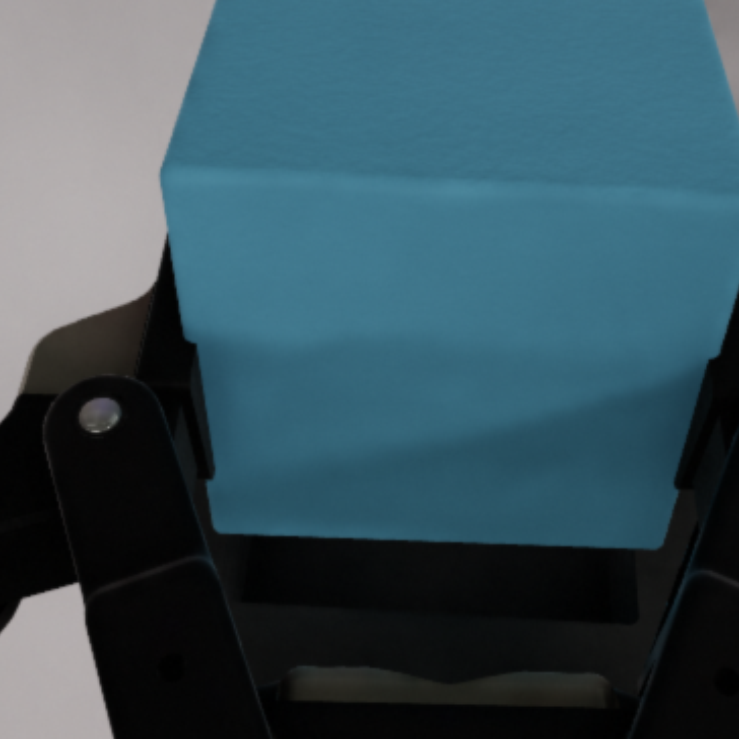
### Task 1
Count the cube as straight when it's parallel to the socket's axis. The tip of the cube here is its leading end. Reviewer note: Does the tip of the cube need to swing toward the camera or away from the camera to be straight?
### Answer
The tip needs to swing 6.8° away from the camera.
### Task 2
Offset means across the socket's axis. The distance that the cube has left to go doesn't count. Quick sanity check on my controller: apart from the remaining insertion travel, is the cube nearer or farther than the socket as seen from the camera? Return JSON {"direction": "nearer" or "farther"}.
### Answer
{"direction": "nearer"}
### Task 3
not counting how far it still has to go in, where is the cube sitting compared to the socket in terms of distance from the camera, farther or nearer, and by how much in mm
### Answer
nearer, 3.6 mm
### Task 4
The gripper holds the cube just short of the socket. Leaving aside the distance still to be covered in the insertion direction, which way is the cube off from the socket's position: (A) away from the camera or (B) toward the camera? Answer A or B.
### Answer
B
